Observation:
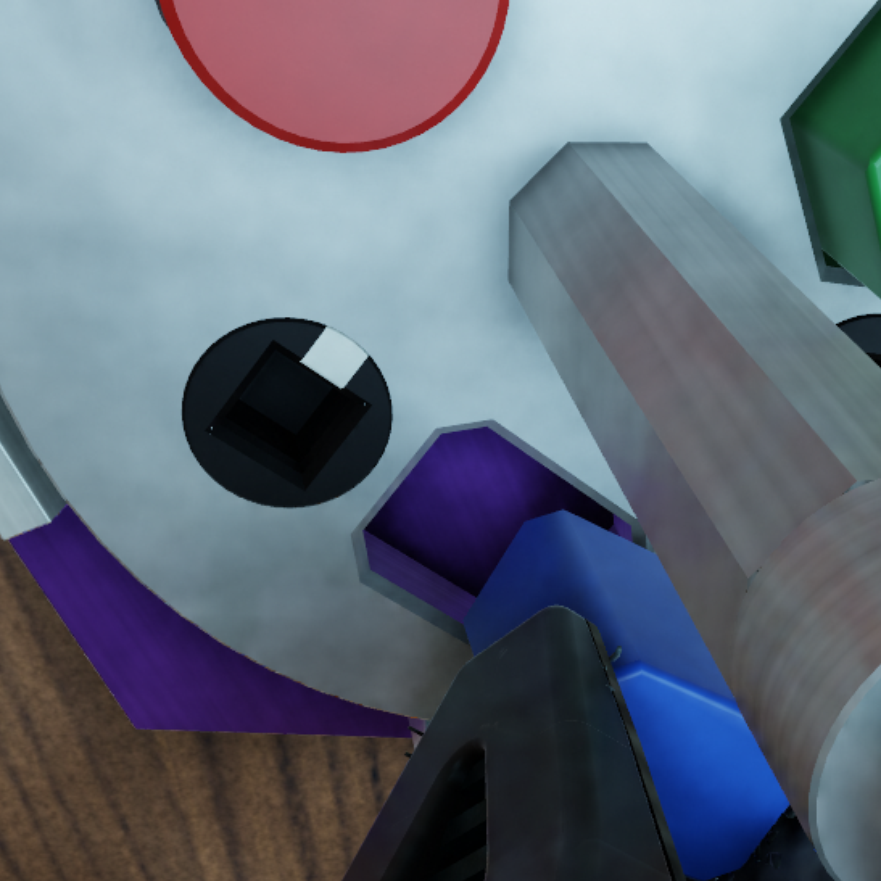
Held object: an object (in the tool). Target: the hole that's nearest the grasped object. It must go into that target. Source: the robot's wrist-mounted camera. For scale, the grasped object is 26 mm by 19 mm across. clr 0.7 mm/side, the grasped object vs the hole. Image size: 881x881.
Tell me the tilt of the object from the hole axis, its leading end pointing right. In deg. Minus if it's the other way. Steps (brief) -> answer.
Leading end at (592, 612)
30 mm back along its center line: (669, 771)
If it were straight, that would be at (664, 777)
The difference has a component of 7.0 px right
At about 10.76 px/mm, that's 7.0 / 10.76 = 0.7 mm
Its tail end leans asin(0.7 / 30) = 1° that way, so its leading end points left
Final answer: -1

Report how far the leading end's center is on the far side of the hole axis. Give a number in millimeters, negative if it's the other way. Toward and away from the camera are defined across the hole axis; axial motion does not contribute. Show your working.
Leading end at (592, 612), hole at (505, 553)
Gap along the axis ≈ 3.1 mm
Pushed straight in, it lands at (585, 597)
Its miss has a component of 71.4 px away from the camera
Scale that way ≈ 7.75 px/mm
Offset = 71.4 / 7.75 = 9.2 mm
Final answer: 9.2

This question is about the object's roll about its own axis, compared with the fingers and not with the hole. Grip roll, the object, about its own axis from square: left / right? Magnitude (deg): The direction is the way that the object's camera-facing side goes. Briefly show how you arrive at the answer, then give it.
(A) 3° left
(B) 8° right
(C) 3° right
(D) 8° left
Across its leading end, its midline runs from (547, 679) to (638, 542)
Square in the fingers, that would run from (538, 674) to (647, 547)
So it's rolled about 8° left
Final answer: D

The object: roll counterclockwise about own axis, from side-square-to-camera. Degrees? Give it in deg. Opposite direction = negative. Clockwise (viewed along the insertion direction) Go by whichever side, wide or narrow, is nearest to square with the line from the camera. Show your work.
Across its leading end, its midline runs from (547, 679) to (638, 542)
Square to the camera, that would run from (514, 649) to (669, 574)
So it's rolled about 35° counterclockwise
Final answer: 35

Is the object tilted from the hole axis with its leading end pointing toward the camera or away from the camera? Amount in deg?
Away, 1°

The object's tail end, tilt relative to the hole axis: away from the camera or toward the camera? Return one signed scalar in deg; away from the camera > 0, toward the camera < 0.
-1

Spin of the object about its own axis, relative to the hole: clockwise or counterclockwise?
Counterclockwise

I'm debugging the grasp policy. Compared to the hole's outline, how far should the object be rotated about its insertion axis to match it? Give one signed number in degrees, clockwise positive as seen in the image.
8°

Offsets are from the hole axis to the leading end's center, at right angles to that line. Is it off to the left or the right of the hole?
right

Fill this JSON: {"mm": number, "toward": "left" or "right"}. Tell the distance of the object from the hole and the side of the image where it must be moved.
{"mm": 6.4, "toward": "left"}
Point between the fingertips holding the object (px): (648, 716)
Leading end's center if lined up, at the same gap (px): (510, 567)
